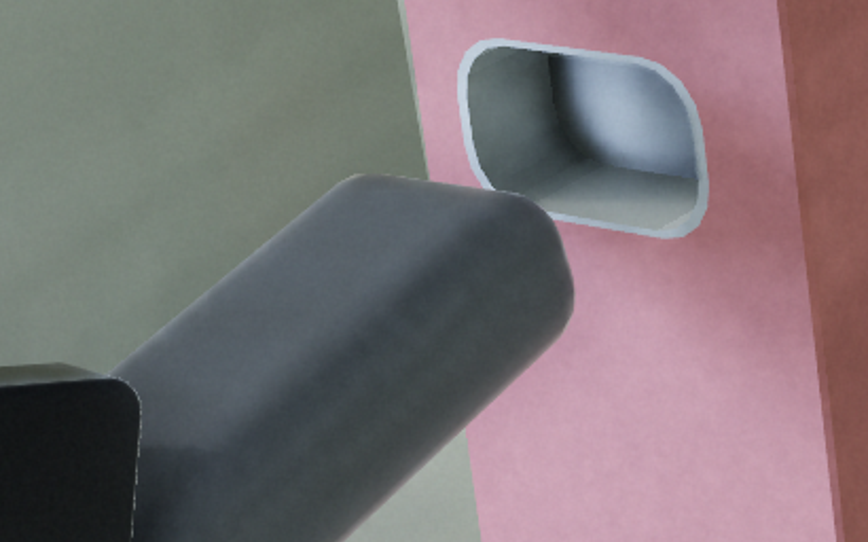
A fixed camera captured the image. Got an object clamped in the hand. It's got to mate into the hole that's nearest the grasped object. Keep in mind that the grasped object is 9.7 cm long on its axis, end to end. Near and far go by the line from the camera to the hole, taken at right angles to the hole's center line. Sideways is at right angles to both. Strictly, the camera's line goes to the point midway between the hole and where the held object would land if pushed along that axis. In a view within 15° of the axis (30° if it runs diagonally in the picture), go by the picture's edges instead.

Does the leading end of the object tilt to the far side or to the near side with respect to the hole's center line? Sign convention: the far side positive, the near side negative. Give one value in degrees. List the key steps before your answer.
If it were straight, the object would be seen about 47° from end-on
It's seen about 52° from end-on
Its back end leans 52 - 47 = 5° to the far side, so its leading end points to the near side
So: -5
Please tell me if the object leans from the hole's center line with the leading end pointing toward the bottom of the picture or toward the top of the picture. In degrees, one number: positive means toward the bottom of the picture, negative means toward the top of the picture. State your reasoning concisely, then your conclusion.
Leading end at (478, 231)
30 mm back along its center line: (243, 438)
If it were straight, that would be at (223, 370)
The difference has a component of 69.7 px toward the bottom of the picture
At about 13.2 px/mm, that's 69.7 / 13.2 = 5.3 mm
Its back end leans asin(5.3 / 30) = 10° that way, so its leading end points toward the top of the picture
So: -10
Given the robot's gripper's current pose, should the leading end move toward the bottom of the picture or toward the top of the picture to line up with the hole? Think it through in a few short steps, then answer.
Leading end at (478, 231), hole at (579, 137)
Gap along the axis ≈ 14.7 mm
Pushed straight in, it lands at (589, 171)
Its miss has a component of 34.8 px toward the bottom of the picture
Scale that way ≈ 11.71 px/mm
Offset = 34.8 / 11.71 = 3.0 mm
So: Up
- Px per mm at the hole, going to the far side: 8.3
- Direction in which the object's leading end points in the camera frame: [0.58, -0.46, 0.67]
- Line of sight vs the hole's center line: 45 deg
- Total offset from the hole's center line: 3.1 mm
